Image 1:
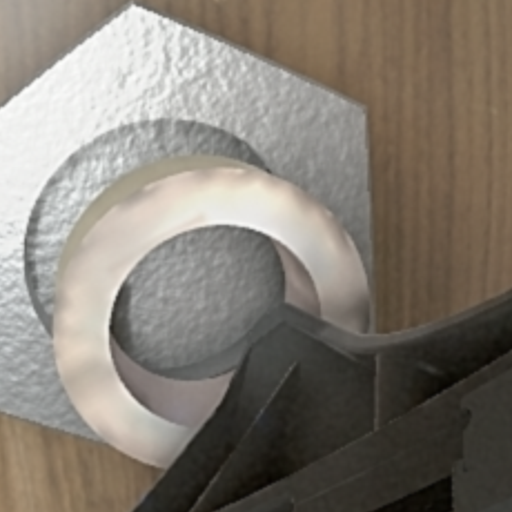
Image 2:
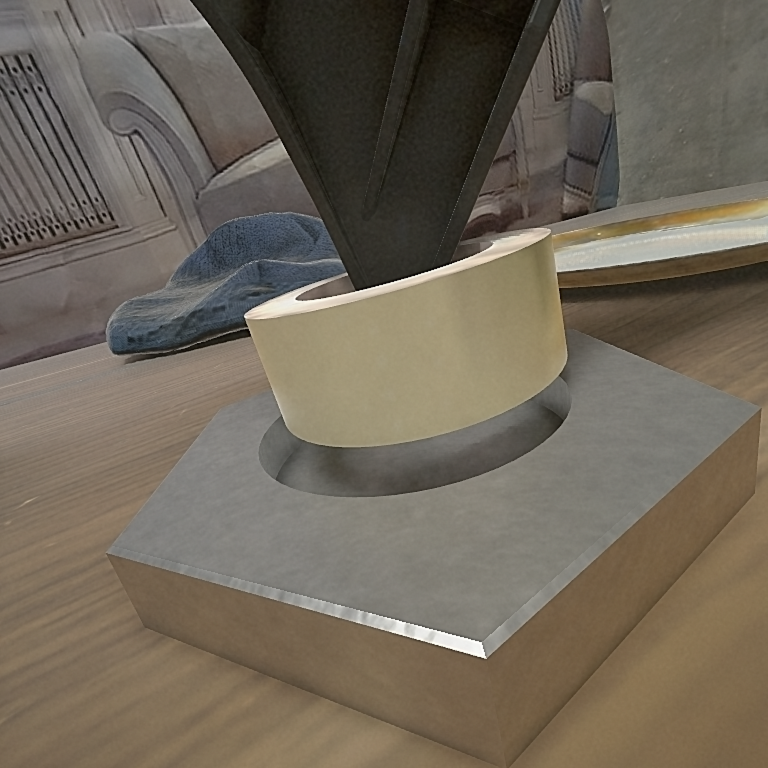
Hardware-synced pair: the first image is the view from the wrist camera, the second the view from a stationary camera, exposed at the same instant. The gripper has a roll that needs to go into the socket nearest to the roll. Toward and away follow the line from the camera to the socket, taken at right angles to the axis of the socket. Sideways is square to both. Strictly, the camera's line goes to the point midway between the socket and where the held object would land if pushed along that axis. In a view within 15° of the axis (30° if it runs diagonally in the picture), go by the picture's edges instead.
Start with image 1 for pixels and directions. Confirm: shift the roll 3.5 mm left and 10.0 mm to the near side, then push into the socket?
Not yet. Swing the roll's tail end 2.5 degrees to the far side, pivoting on its leading end. Then make that move, and slide it straight in.
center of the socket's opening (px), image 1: [165, 261]
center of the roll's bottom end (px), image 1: [196, 295]
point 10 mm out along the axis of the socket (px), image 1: [171, 273]
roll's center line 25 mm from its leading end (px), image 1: [217, 329]
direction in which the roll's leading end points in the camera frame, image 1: [-0.22, -0.22, 0.95]
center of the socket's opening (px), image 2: [408, 406]
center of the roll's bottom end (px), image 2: [418, 373]
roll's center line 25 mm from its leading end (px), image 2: [393, 275]
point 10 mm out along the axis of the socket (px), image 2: [399, 366]
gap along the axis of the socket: 4.1 mm
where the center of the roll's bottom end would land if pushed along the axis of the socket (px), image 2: [421, 388]
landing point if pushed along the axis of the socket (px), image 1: [193, 289]
